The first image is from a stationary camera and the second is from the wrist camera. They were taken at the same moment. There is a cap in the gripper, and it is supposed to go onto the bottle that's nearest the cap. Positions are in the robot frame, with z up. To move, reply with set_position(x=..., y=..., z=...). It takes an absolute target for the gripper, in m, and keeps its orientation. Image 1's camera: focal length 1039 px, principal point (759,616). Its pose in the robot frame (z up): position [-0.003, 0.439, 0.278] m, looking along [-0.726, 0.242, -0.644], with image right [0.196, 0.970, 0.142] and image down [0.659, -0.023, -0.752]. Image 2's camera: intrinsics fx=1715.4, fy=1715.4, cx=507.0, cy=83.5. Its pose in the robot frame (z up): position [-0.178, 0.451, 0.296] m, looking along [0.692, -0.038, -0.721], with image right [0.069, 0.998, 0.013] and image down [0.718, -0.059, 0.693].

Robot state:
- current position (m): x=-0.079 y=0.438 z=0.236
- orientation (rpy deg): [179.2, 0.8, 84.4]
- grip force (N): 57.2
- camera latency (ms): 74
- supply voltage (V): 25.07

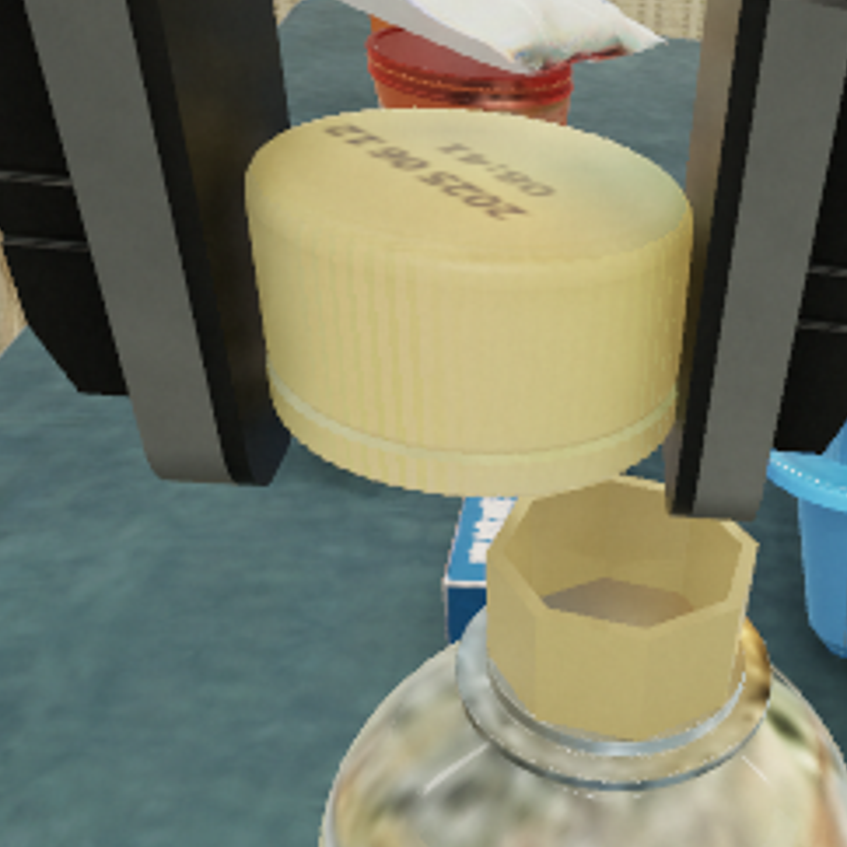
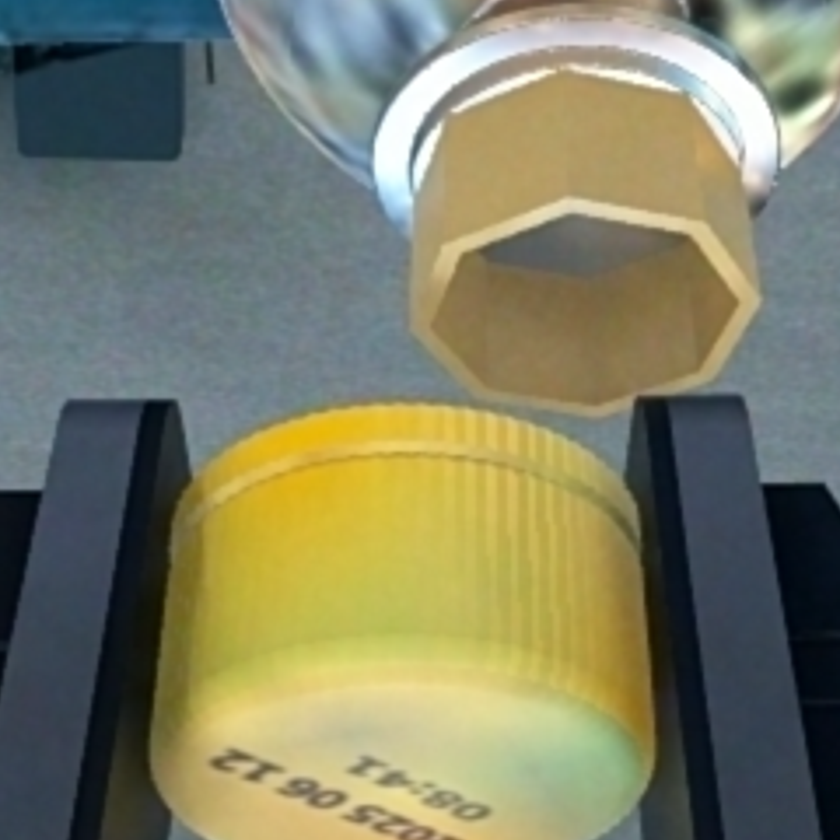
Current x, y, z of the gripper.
x=-0.079 y=0.438 z=0.236
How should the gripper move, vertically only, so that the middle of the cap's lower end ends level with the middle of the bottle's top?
set_position(x=-0.079, y=0.438, z=0.219)
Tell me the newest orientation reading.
[179.2, 0.8, 84.4]
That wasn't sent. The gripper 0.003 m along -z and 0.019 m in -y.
set_position(x=-0.079, y=0.419, z=0.233)
